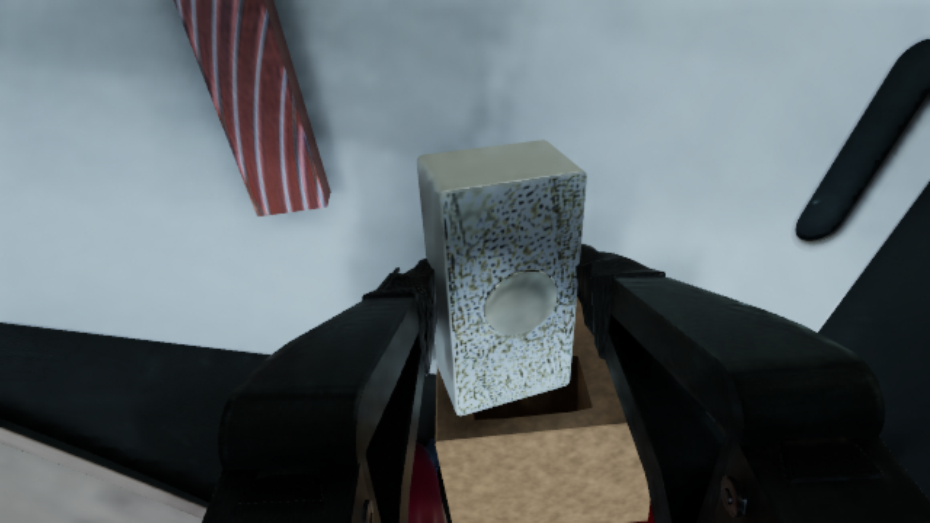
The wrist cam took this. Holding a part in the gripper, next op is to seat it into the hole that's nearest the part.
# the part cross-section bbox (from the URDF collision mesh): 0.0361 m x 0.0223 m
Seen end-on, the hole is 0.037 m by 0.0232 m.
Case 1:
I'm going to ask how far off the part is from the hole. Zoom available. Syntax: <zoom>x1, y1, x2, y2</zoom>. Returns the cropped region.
<zoom>440, 60, 830, 450</zoom>
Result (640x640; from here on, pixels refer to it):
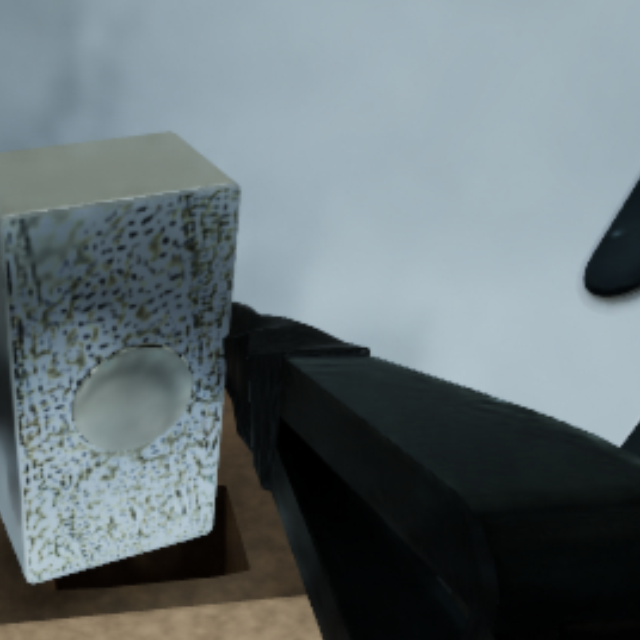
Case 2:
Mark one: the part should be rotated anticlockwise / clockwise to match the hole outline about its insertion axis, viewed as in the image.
clockwise
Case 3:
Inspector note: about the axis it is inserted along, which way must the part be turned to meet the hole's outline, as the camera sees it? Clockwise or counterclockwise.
clockwise
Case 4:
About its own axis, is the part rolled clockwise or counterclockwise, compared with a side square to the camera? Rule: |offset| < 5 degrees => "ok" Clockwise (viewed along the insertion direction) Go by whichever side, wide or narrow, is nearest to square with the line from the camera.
Counterclockwise
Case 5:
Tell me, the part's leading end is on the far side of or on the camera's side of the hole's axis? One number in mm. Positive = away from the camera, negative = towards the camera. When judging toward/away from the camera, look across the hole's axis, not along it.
0.7
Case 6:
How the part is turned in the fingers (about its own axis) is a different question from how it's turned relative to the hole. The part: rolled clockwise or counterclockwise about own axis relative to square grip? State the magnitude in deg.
Counterclockwise, 17 degrees
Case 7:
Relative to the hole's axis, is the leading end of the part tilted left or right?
Left
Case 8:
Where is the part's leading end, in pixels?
(101, 518)
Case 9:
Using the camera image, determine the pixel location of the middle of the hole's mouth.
(141, 536)
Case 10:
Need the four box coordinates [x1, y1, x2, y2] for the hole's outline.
[42, 484, 251, 593]
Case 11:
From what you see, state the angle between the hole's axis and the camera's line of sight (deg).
44 degrees
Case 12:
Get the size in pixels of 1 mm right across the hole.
5.3
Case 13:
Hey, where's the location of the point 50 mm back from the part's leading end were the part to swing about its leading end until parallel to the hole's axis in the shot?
(78, 295)
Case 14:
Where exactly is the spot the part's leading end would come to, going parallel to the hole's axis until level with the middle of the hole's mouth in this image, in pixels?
(103, 536)
